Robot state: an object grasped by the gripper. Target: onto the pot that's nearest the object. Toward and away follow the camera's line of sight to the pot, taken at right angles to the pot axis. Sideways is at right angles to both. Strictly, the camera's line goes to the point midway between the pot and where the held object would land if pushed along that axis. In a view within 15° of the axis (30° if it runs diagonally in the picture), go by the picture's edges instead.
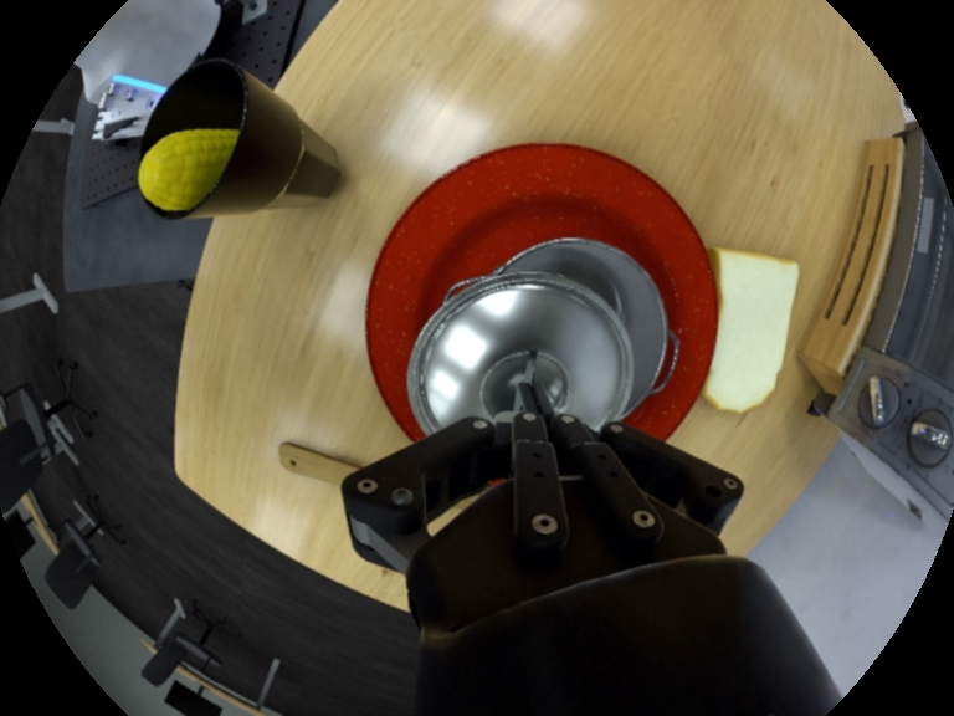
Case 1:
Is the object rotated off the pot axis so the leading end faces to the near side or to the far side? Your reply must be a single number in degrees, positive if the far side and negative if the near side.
-6

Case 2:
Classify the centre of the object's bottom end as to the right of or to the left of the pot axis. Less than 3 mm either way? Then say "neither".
Left

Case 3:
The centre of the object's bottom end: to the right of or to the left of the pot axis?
Left
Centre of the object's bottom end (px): (523, 385)
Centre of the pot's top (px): (574, 348)
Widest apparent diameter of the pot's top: 210 px
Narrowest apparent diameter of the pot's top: 196 px
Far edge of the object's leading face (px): (564, 453)
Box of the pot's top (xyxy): [465, 238, 668, 441]
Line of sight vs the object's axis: 30°
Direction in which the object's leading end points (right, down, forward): [-0.01, -0.41, 0.91]
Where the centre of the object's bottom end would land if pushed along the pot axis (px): (521, 377)
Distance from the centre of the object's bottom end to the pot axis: 33.8 mm
